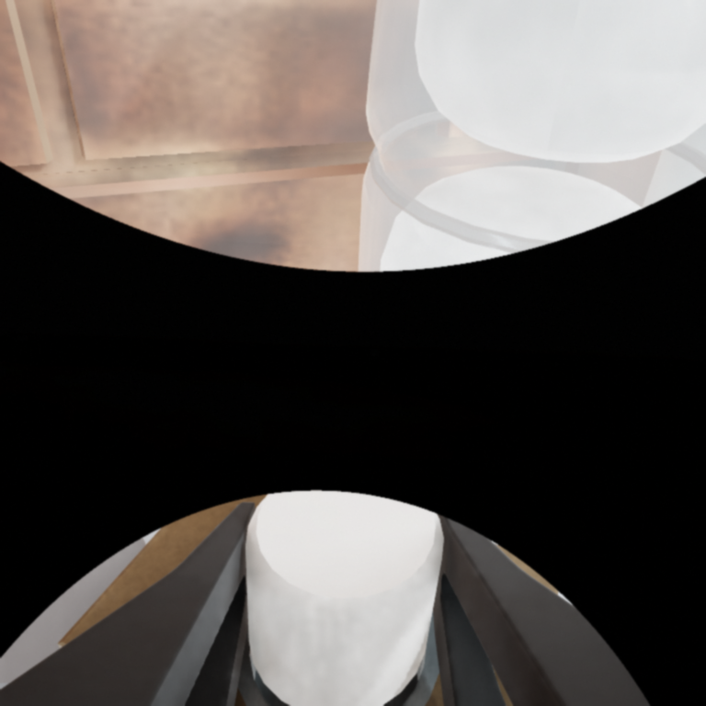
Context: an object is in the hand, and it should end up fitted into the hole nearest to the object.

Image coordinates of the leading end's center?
[339, 625]

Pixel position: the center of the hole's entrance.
[339, 636]

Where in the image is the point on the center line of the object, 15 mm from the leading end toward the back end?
[342, 574]

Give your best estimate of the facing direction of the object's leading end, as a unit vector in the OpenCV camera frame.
[-0.05, 0.86, 0.51]

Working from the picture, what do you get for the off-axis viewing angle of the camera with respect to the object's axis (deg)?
36.1°

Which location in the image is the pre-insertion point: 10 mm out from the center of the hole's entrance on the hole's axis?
[340, 610]

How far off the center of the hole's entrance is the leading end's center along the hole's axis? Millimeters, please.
5.0 mm

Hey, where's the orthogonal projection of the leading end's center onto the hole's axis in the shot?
[340, 623]

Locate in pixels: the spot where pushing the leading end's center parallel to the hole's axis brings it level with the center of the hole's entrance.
[338, 637]

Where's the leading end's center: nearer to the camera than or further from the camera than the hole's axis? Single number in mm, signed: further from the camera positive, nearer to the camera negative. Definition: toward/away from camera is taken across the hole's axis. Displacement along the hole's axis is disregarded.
-0.3

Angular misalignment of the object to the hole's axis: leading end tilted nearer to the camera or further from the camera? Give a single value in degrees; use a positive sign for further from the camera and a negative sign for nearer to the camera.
-6.6

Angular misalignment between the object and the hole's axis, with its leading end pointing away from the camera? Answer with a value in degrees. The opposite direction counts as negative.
-6.6

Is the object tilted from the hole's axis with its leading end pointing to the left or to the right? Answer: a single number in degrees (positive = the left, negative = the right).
0.2
